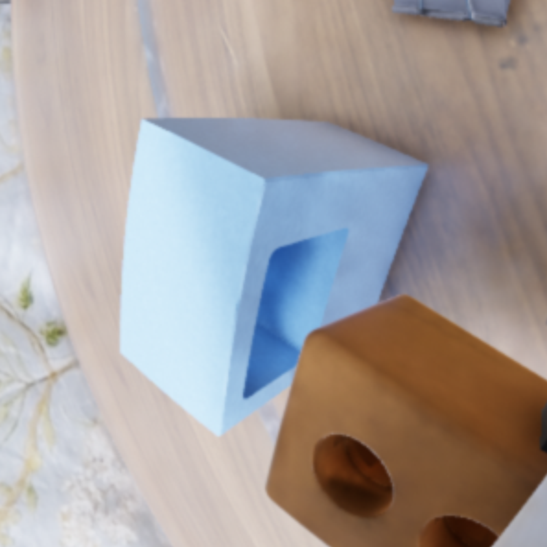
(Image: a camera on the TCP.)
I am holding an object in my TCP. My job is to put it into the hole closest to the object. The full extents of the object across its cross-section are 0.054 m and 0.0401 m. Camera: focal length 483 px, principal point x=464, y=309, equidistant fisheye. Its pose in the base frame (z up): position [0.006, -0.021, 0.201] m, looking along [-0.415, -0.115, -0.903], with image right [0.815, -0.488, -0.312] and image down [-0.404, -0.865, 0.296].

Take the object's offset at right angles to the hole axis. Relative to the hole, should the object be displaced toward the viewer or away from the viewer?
Away from the viewer

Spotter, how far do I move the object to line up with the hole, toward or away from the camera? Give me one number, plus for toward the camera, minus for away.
-32.3 mm

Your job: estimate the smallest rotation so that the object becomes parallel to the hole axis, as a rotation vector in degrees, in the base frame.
[4, 3, 1]

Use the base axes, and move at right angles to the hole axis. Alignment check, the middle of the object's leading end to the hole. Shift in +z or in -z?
-z

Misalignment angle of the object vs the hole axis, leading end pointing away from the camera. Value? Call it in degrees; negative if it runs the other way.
3

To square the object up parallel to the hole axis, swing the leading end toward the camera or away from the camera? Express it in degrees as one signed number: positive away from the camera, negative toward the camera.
-3

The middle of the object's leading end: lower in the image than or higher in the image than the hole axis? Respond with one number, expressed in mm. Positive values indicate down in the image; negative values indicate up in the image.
14.7

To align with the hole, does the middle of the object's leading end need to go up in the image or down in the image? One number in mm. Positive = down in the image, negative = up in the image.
-14.7

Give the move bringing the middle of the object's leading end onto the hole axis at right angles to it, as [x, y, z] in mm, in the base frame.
[-6.5, -4.7, -34.5]

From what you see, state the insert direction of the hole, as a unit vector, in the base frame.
[-0.59, 0.81, 0.00]

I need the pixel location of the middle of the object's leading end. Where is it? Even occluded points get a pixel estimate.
x=327, y=391

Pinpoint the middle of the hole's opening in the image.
x=294, y=312

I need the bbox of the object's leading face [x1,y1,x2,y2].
[259, 289, 399, 491]

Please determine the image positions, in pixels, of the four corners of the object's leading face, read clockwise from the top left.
x=302, y=328, x=399, y=289, x=343, y=430, x=259, y=491

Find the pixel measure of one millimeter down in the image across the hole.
2.9

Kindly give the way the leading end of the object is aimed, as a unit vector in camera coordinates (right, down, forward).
[-0.83, -0.51, 0.22]

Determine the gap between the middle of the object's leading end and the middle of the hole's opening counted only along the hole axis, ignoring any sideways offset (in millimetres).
35.3

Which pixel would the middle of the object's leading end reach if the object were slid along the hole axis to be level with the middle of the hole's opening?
x=228, y=325

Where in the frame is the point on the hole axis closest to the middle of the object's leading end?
x=380, y=363
